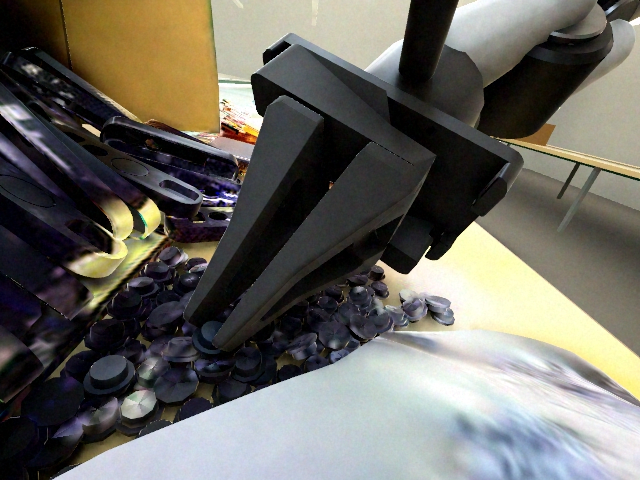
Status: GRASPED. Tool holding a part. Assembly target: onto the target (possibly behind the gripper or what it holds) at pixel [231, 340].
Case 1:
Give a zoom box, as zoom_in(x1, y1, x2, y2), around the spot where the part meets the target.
zoom_in(140, 280, 270, 410)
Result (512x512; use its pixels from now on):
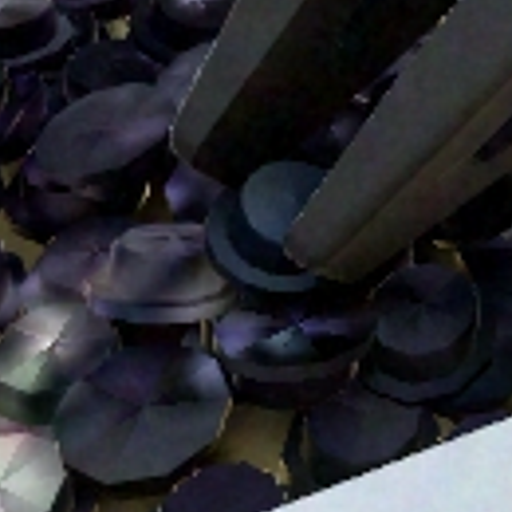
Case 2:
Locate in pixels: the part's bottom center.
(279, 238)
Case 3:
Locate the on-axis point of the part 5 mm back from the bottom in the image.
(295, 201)
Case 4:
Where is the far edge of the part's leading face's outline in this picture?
(287, 181)
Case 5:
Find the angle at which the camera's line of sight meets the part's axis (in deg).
41
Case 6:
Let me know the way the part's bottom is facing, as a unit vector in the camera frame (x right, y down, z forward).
[-0.43, 0.80, 0.43]
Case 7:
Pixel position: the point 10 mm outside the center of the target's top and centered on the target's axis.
(369, 160)
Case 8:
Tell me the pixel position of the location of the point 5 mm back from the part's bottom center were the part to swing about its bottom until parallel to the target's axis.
(281, 196)
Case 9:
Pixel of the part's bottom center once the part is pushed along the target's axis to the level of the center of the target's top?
(277, 285)
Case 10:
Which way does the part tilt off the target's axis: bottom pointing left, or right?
Left
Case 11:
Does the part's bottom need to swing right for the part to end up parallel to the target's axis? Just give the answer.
Yes
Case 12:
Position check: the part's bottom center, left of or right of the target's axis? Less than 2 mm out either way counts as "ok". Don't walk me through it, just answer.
Left
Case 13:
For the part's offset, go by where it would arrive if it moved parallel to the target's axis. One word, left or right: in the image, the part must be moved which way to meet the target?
right
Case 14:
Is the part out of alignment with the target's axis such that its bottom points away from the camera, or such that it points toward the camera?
Away
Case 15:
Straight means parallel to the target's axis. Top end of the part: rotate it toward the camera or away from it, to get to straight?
Away
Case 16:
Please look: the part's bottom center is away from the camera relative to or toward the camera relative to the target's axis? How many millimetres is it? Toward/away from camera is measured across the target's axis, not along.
5 mm toward
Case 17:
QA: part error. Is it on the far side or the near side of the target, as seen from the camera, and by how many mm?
Near side, 5 mm
